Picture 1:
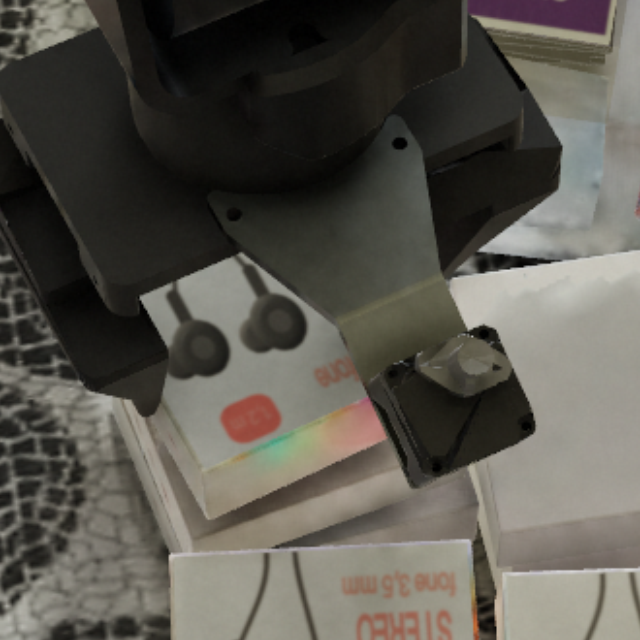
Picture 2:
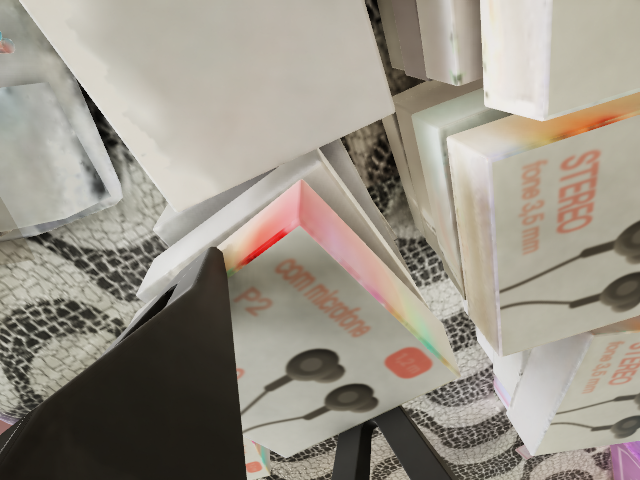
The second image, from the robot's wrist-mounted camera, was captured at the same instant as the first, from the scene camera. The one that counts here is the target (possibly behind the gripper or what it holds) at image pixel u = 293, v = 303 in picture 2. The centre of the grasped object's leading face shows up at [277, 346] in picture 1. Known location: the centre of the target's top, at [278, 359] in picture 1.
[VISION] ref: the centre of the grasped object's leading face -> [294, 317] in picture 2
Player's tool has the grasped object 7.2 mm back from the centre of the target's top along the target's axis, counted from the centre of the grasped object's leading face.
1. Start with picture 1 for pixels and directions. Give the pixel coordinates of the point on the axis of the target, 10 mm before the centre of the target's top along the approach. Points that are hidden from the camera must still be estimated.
[278, 342]

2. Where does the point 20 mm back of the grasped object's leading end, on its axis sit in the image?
[273, 303]

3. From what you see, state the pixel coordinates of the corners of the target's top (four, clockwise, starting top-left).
[89, 278], [357, 189], [469, 441], [194, 538]

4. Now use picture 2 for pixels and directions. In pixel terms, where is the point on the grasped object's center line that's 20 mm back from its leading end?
[291, 366]

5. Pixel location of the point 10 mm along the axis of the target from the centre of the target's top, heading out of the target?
[294, 322]

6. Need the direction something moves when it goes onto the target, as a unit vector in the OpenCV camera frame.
[-0.13, -0.49, 0.86]

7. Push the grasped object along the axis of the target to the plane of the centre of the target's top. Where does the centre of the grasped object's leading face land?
[293, 303]

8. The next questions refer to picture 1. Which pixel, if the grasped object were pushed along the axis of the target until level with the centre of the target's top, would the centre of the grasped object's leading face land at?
[277, 359]

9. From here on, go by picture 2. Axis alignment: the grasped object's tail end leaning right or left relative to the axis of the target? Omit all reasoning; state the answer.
left

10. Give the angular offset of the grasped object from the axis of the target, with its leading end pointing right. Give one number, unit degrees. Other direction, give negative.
6.1

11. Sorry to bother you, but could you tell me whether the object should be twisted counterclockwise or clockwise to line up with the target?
Clockwise

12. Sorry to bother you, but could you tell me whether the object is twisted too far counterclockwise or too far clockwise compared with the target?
Counterclockwise
